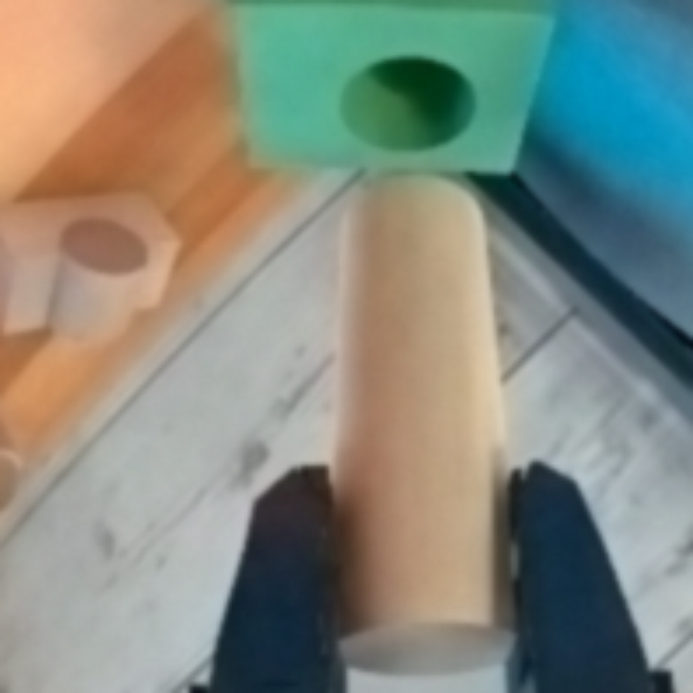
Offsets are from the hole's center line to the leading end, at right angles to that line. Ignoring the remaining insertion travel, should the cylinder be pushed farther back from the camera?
No.
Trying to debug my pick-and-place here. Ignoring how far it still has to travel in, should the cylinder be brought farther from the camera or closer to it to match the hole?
Closer
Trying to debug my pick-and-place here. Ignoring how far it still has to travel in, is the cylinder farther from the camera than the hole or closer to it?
Farther
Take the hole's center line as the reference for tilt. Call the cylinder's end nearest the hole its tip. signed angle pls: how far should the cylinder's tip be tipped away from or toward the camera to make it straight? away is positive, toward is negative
-9.4°
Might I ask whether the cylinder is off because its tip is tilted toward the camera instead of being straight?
No
